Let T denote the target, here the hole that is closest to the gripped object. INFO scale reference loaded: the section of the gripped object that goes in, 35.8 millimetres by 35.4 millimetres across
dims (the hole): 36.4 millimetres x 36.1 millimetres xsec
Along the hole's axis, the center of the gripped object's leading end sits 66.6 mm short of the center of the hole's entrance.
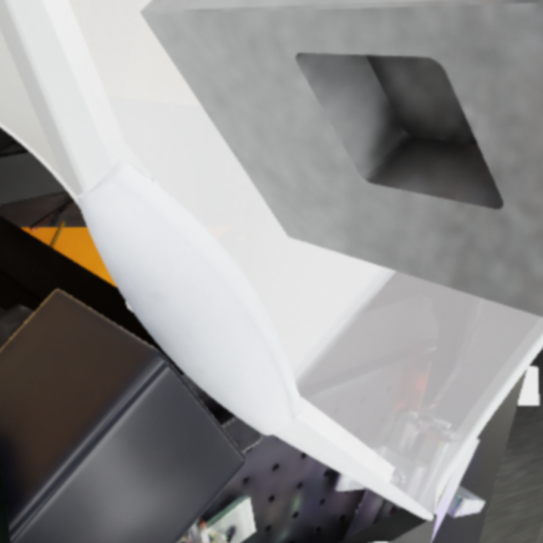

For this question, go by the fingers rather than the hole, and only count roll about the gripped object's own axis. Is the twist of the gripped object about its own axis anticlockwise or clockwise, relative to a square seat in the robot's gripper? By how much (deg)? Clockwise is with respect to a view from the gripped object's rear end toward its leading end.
clockwise, 2 deg
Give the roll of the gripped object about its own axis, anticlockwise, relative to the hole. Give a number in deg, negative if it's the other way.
-6
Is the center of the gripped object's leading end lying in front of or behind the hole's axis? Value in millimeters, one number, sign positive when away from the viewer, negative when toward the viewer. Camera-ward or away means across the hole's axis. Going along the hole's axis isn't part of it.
1.8
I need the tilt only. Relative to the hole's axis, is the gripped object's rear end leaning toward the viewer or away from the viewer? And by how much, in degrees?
toward, 1 deg
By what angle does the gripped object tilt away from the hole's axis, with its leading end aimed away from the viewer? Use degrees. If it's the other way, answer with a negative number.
1
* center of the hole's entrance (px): [395, 129]
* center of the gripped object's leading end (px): [150, 372]
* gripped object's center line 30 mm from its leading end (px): [40, 492]
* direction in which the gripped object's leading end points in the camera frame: [0.68, -0.72, 0.13]
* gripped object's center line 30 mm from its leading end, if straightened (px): [41, 492]
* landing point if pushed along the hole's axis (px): [379, 122]
